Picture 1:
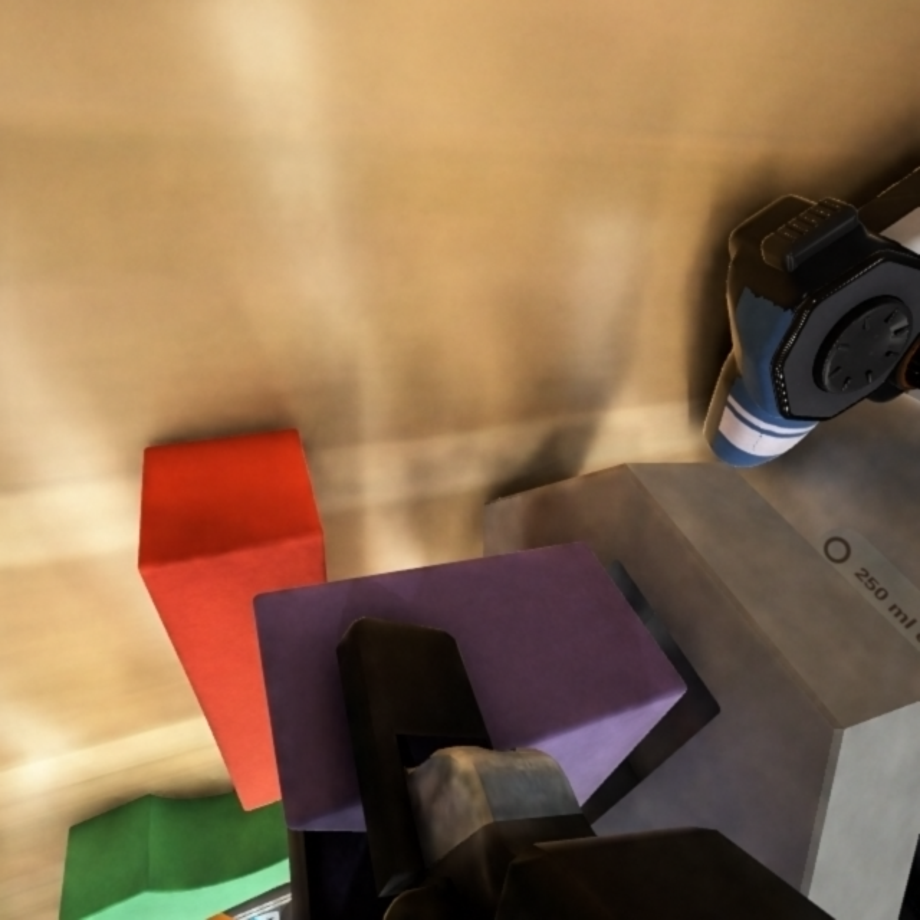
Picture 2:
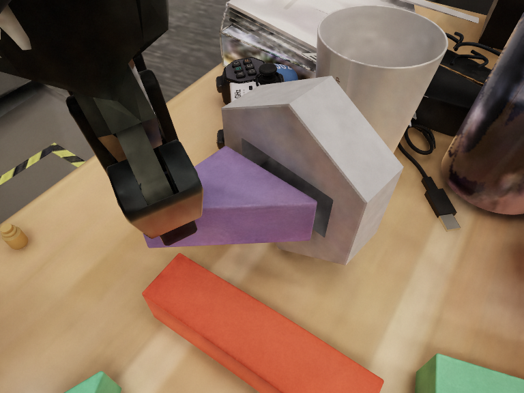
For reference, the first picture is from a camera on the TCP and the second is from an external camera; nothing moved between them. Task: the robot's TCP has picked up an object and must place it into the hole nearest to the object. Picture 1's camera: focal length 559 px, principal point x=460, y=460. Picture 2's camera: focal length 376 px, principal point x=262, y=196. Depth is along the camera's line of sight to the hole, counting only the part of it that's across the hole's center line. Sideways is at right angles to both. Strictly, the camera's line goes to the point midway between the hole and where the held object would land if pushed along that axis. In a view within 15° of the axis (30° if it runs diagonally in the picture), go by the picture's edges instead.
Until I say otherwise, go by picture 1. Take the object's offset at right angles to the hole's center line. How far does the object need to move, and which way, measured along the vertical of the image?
4.4 mm toward the bottom
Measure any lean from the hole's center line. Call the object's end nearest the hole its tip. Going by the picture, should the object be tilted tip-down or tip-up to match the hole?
tip-down
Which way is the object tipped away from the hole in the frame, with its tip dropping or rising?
rising
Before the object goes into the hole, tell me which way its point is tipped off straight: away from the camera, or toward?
Toward
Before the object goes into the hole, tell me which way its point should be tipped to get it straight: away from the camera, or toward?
Away
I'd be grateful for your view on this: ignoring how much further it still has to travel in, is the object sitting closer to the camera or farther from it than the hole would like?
closer
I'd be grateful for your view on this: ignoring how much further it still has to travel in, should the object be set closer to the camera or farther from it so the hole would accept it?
farther
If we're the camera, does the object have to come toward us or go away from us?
away from us
